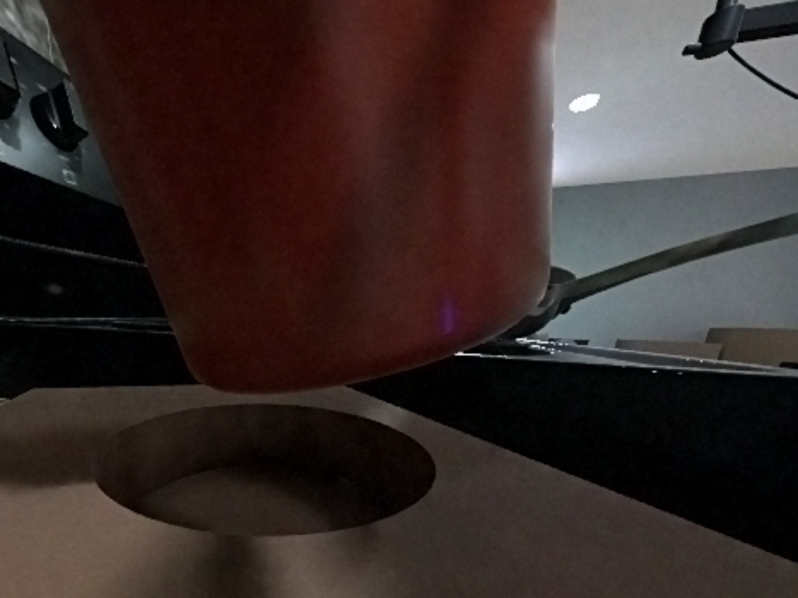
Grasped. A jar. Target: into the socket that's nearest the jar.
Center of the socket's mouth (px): [268, 440]
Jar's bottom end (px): [348, 335]
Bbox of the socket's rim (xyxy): [91, 404, 435, 535]
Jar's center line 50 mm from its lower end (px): [291, 54]
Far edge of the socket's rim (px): [281, 404]
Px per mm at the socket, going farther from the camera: 1.5
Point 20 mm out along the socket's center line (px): [270, 357]
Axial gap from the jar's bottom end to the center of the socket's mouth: 25.6 mm
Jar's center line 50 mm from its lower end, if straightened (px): [370, 66]
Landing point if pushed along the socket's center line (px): [340, 440]

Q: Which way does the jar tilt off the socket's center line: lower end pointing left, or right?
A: Right

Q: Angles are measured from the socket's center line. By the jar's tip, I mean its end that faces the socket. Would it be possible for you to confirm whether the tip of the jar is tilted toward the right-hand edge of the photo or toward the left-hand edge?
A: It is tilted toward the right-hand edge.

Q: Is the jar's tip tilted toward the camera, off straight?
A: No.

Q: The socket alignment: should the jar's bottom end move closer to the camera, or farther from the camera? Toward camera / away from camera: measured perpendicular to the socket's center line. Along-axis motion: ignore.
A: Closer

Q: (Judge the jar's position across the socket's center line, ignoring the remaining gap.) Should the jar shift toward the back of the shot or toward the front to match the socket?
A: Toward the front

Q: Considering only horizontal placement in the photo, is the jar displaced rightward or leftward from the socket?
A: It's displaced rightward.

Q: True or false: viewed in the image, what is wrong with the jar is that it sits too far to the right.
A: True
